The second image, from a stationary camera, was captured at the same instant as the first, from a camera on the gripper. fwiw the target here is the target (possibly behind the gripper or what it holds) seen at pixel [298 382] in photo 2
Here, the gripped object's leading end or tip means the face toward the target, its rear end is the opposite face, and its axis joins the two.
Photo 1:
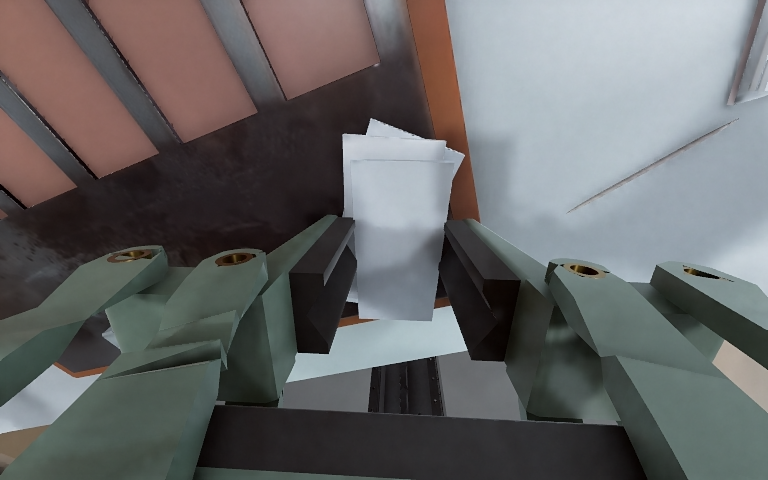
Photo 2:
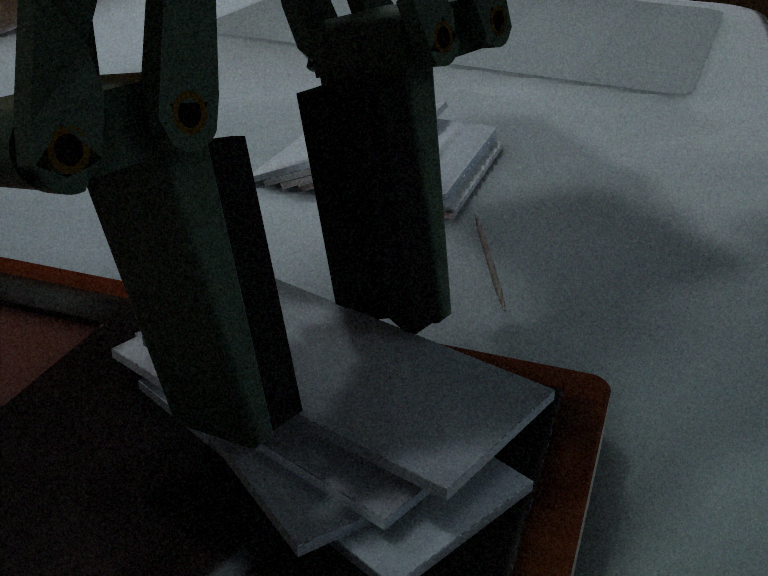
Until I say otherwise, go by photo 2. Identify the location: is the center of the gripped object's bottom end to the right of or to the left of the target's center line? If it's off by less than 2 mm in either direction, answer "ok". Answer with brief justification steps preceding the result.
Leading end at (339, 371), target at (298, 382)
Gap along the axis ≈ 2.9 mm
Pushed straight on, it lands at (339, 383)
Its miss has a component of 40.4 px to the right
Scale that way ≈ 5.11 px/mm
Offset = 40.4 / 5.11 = 7.9 mm
Answer: Right
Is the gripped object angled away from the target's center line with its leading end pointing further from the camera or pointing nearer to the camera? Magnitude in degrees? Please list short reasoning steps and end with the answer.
If it were straight, the gripped object would be seen about 56° from end-on
It's seen about 57° from end-on
Its rear end leans 57 - 56 = 1° further from the camera, so its leading end points nearer to the camera
Answer: Nearer, 1 deg
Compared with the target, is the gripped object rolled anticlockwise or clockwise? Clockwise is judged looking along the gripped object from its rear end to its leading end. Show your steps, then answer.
Across its leading end, its midline runs from (208, 311) to (504, 446)
Matched to the target, that would run from (214, 308) to (499, 451)
So it's rolled about 3° anticlockwise
Answer: Anticlockwise
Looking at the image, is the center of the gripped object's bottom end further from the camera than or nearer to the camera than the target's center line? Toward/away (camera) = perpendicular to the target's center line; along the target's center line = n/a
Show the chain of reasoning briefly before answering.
Photo 2: leading end at (339, 371), target at (298, 382)
Photo 1: leading end at (398, 252), target at (387, 234)
Let g be the gap along the axis, d the offset away from photo 2's camera, and s the offset to the right in photo 2
s ≈ 7.9 mm
In photo 2 it looks 1.7 mm out along the axis: 0.82 g + 0.57 d - 0.02 s = 1.7
In photo 1 it looks 6.9 mm out along the axis: 0.5 g - 0.61 d + 0.61 s = 6.9
Solving: g = 3.0 mm, d = -1.0 mm
Answer: Nearer
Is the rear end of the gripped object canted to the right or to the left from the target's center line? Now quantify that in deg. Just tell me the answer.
Left, 1 deg
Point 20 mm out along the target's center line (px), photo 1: (385, 263)
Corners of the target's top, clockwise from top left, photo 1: (341, 133), (447, 140), (419, 304), (346, 298)
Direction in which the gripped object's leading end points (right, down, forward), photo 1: [0.04, -0.50, 0.86]
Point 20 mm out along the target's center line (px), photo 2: (295, 293)
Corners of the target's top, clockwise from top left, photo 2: (108, 348), (239, 286), (510, 419), (385, 522)
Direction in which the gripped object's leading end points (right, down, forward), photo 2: [0.00, 0.88, 0.47]
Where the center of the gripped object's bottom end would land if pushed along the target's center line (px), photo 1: (398, 248)
